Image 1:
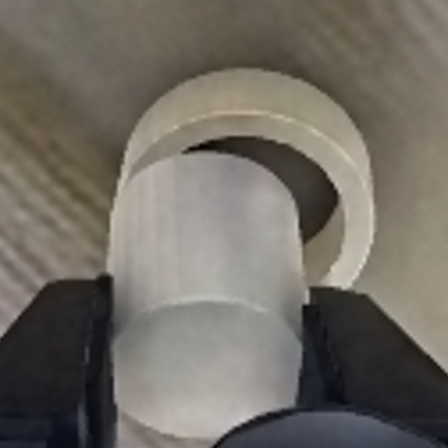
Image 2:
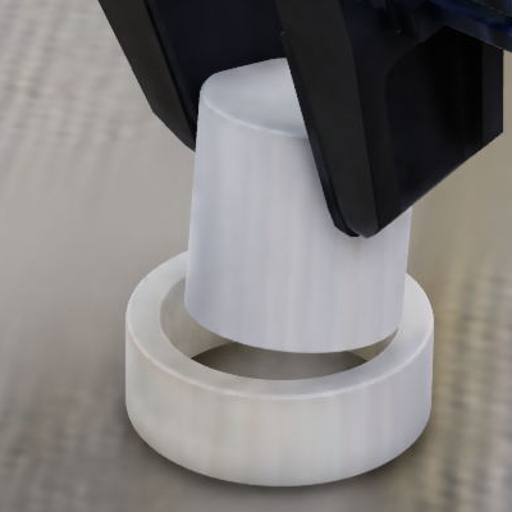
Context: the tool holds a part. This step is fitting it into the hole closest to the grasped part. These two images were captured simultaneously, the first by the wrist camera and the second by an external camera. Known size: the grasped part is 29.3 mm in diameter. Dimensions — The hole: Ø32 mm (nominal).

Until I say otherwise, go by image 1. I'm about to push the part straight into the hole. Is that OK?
Not yet. Tilt the part's tail end 4.5° left and 8.6° towards the camera, pivoting on its leading end. Shift the part 6.1 mm right and 2.9 mm away from the camera. Then slide it straight in.
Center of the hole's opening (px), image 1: (242, 227)
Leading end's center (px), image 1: (204, 224)
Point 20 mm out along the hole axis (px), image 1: (237, 302)
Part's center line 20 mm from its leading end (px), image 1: (205, 317)
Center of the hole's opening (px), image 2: (279, 312)
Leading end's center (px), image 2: (292, 309)
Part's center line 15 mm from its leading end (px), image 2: (301, 206)
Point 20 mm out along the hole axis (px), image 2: (281, 185)
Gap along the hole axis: 4.5 mm
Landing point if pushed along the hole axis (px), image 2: (292, 338)
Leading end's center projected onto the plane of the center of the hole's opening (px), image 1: (205, 209)
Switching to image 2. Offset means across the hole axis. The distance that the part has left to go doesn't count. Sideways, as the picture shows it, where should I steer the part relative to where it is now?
Further left
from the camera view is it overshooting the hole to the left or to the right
to the right
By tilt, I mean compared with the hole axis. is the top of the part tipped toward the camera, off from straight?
no
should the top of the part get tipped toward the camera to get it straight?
yes
